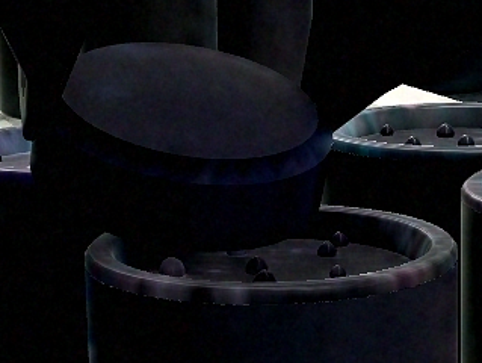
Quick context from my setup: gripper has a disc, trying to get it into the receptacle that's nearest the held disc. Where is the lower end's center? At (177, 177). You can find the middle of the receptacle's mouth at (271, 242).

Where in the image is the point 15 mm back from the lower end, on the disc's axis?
(187, 110)

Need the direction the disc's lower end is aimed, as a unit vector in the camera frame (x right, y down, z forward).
[-0.19, 0.87, 0.46]

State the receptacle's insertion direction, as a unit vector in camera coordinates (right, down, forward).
[0.01, 0.98, 0.22]

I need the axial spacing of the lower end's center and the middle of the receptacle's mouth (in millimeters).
9.9 mm

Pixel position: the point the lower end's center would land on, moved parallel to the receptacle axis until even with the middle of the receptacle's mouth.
(178, 226)

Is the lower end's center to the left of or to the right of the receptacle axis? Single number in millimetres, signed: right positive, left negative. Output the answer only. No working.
-18.3

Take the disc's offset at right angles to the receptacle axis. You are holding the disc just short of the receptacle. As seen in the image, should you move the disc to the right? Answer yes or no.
Yes

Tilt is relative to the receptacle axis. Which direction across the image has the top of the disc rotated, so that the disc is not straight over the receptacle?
Right

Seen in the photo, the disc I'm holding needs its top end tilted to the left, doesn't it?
Yes

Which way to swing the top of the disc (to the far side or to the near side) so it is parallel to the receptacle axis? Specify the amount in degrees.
far side, 16.1 deg

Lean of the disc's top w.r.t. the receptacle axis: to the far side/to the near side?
near side

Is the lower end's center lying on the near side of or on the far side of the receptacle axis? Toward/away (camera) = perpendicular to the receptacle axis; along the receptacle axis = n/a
far side

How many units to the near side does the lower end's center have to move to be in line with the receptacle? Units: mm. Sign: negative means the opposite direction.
16.1

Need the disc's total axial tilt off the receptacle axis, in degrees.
18.8 deg
